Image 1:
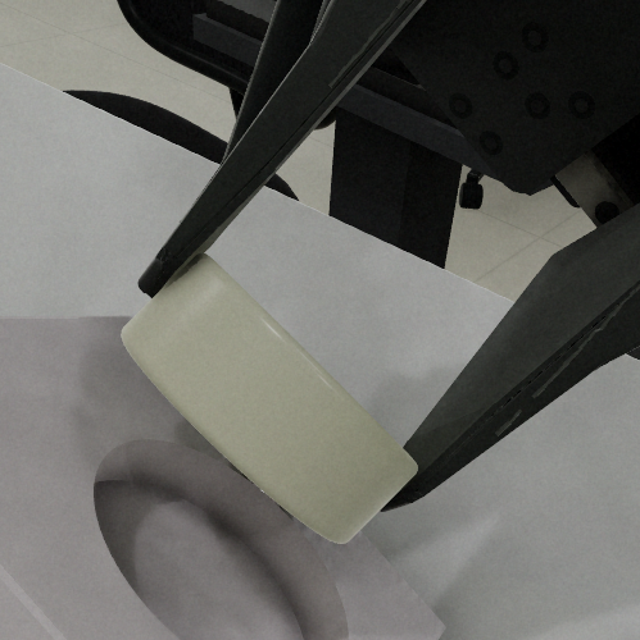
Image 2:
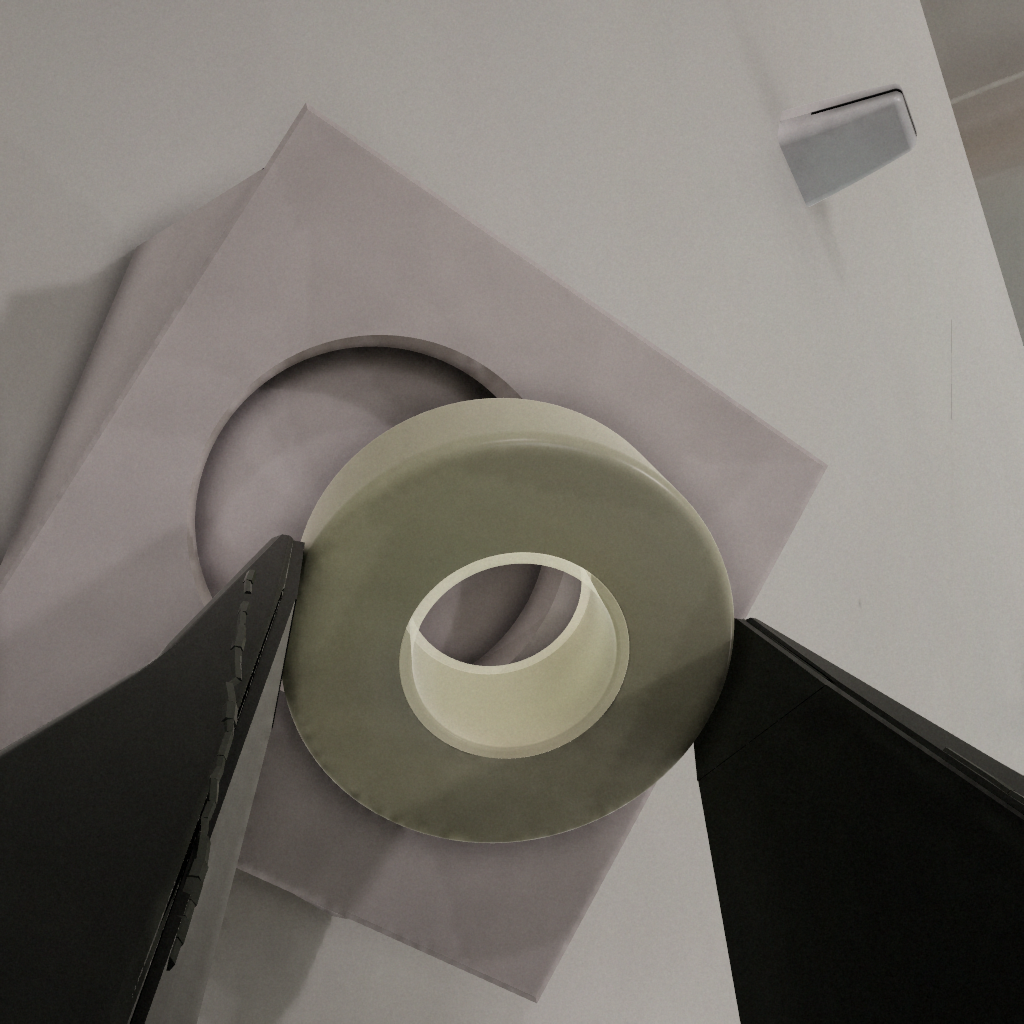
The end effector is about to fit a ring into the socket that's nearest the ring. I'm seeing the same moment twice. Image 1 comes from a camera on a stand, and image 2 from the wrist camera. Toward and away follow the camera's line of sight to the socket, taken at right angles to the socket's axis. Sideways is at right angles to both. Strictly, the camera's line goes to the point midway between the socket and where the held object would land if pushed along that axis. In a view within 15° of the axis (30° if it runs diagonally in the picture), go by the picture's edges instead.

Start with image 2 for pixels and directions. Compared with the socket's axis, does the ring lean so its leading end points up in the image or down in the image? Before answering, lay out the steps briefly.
Leading end at (495, 587)
10 mm back along its center line: (506, 625)
If it were straight, that would be at (516, 598)
The difference has a component of 26.6 px down in the image
At about 8.99 px/mm, that's 26.6 / 8.99 = 3.0 mm
Its rear end leans asin(3.0 / 10) = 17° that way, so its leading end points up in the image
=> up
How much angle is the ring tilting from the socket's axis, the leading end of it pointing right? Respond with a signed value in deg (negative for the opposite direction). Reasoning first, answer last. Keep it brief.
Leading end at (495, 587)
10 mm back along its center line: (506, 625)
If it were straight, that would be at (516, 598)
The difference has a component of 9.0 px left
At about 8.76 px/mm, that's 9.0 / 8.76 = 1.0 mm
Its rear end leans asin(1.0 / 10) = 6° that way, so its leading end points right
=> 6
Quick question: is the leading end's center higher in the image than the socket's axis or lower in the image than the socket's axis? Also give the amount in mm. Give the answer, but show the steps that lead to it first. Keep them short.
Leading end at (495, 587), socket at (388, 527)
Gap along the axis ≈ 14.0 mm
Pushed straight in, it lands at (471, 574)
Its miss has a component of 49.5 px down in the image
Scale that way ≈ 7.38 px/mm
Offset = 49.5 / 7.38 = 6.7 mm
=> lower, 6.7 mm
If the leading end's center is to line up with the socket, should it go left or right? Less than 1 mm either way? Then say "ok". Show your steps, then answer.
Leading end at (495, 587), socket at (388, 527)
Gap along the axis ≈ 14.0 mm
Pushed straight in, it lands at (471, 574)
Its miss has a component of 82.4 px right
Scale that way ≈ 7.34 px/mm
Offset = 82.4 / 7.34 = 11.2 mm
=> left
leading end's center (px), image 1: (235, 442)
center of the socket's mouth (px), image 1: (233, 558)
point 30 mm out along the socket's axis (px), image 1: (360, 438)
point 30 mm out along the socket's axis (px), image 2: (423, 544)
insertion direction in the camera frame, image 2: [-0.25, -0.04, 0.97]
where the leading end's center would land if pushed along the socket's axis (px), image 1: (180, 498)
